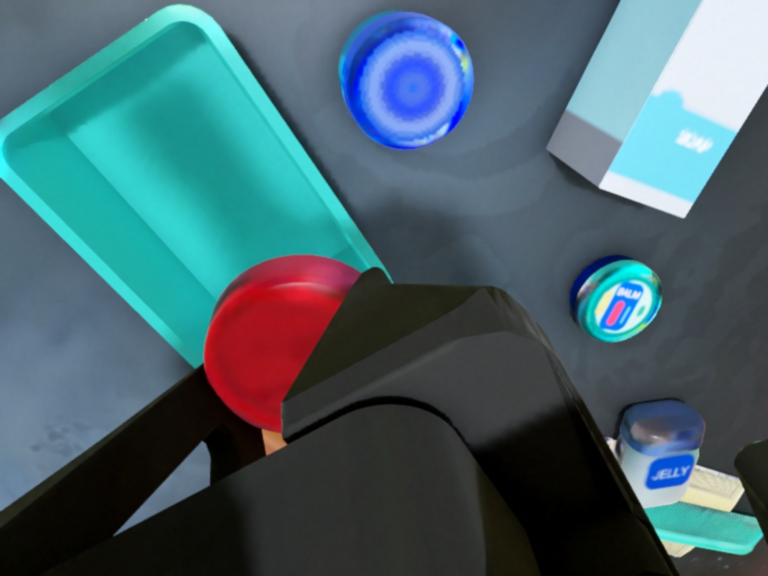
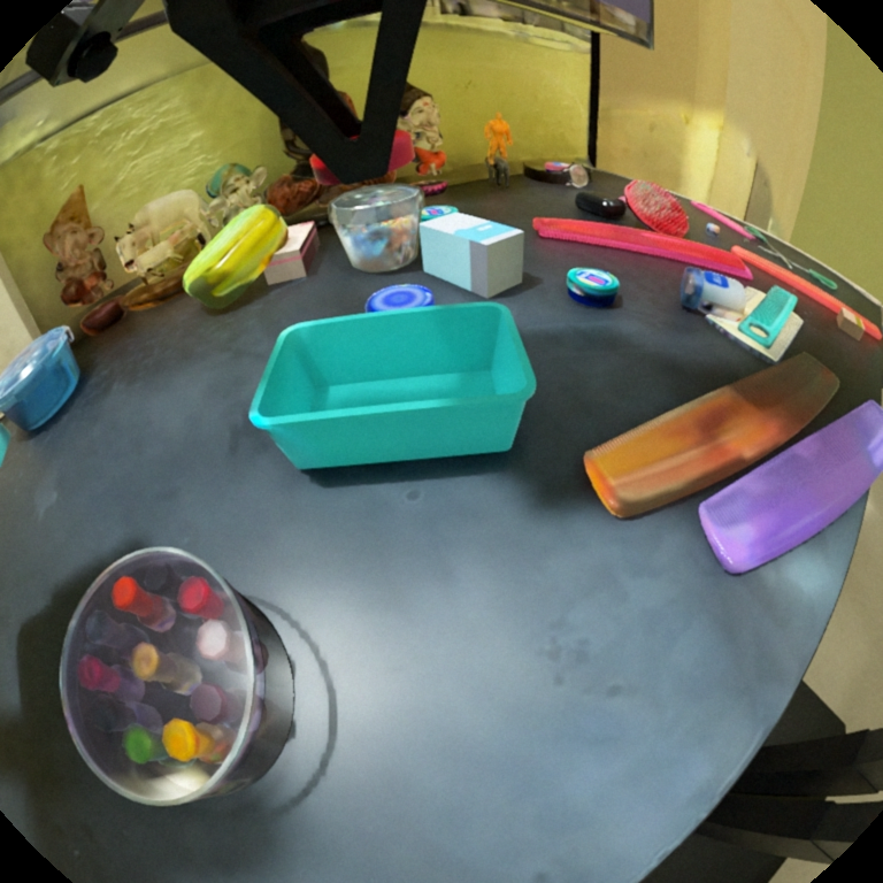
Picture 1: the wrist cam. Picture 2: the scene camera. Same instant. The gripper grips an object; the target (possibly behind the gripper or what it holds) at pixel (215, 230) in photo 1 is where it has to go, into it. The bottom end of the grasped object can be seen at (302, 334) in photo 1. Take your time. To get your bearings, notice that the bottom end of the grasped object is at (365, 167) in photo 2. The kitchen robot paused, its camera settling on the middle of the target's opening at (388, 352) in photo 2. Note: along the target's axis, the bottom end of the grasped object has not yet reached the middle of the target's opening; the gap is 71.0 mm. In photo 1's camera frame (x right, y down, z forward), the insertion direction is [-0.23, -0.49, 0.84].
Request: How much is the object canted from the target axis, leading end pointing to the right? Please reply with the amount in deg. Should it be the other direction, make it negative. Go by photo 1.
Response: 7

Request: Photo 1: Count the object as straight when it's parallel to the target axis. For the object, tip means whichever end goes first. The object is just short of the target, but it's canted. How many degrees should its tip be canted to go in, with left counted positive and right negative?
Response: +7°

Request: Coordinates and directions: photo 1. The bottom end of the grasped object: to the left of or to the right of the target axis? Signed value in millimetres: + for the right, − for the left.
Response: 16.8

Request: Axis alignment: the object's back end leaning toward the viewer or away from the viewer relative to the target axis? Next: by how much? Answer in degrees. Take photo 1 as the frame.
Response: 1° toward

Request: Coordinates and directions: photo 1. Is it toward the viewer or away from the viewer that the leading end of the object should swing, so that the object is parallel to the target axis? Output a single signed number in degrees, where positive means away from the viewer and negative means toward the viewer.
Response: -1

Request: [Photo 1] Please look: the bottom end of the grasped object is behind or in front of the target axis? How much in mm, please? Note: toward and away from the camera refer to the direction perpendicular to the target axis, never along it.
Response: 8.5 mm in front
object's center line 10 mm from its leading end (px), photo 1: (302, 364)
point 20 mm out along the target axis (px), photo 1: (216, 263)
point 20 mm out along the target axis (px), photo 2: (380, 310)
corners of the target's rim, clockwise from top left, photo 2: (288, 329), (499, 305), (530, 391), (253, 420)
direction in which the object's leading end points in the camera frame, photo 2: [0.14, 0.56, 0.81]
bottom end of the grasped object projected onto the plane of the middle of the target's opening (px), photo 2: (391, 327)
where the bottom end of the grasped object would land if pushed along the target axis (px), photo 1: (271, 197)
